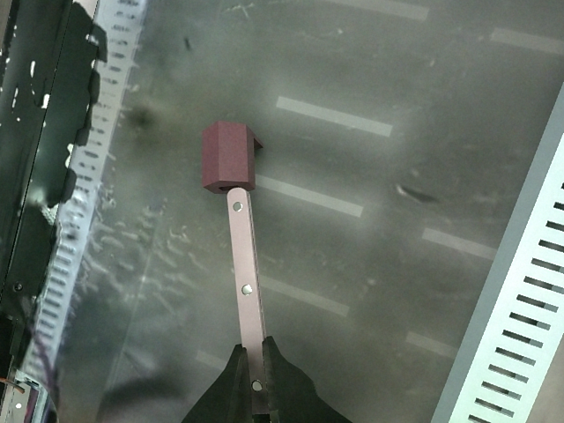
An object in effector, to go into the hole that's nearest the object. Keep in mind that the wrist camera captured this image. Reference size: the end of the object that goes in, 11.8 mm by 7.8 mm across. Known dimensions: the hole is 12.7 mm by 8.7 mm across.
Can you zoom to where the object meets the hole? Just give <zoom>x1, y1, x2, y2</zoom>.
<zoom>190, 150, 290, 250</zoom>
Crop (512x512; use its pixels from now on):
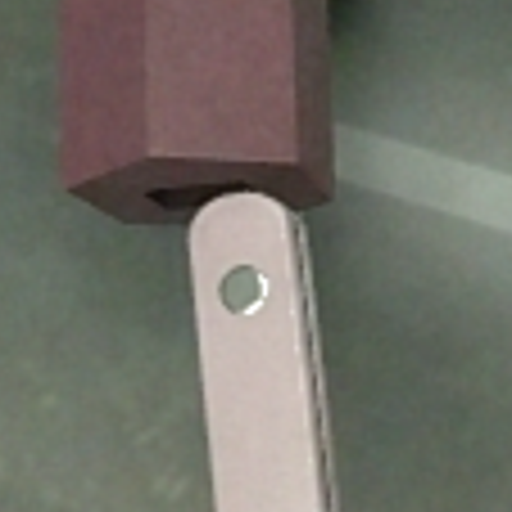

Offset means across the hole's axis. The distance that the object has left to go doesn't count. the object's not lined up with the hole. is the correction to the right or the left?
to the left

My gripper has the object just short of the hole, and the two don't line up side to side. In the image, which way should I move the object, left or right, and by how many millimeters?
Left, 4.7 mm

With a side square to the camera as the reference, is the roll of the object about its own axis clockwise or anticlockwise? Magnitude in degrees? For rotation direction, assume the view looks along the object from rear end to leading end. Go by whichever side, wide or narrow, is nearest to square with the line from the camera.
Anticlockwise, 19°

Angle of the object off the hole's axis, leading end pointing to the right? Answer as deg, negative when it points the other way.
-4

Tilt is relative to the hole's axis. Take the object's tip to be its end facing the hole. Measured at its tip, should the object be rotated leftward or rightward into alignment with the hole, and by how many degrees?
Rightward, 4°

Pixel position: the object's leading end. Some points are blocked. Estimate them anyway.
(244,199)

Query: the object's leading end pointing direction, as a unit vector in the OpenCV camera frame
[-0.14, -0.97, 0.19]

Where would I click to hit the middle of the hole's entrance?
(203,195)

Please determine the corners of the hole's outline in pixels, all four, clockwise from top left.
(138,191), (242,180), (266,200), (167,210)

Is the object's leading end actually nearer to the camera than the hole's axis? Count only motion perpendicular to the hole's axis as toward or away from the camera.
Yes

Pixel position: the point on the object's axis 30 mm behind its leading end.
(272,459)

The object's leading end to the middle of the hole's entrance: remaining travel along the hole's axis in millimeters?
2.8 mm
